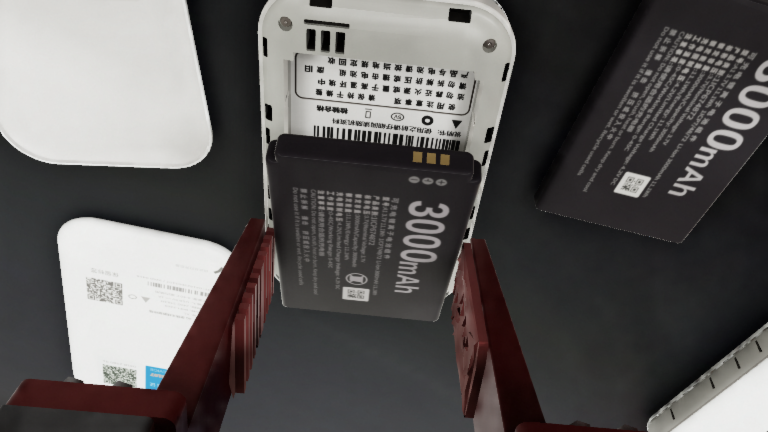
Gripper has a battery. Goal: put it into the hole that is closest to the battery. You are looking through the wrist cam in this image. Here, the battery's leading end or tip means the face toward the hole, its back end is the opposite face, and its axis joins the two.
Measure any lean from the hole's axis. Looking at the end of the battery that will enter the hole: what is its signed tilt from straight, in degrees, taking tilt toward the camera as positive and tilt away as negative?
13°
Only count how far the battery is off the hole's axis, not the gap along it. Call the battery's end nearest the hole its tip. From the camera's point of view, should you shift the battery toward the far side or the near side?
The near side
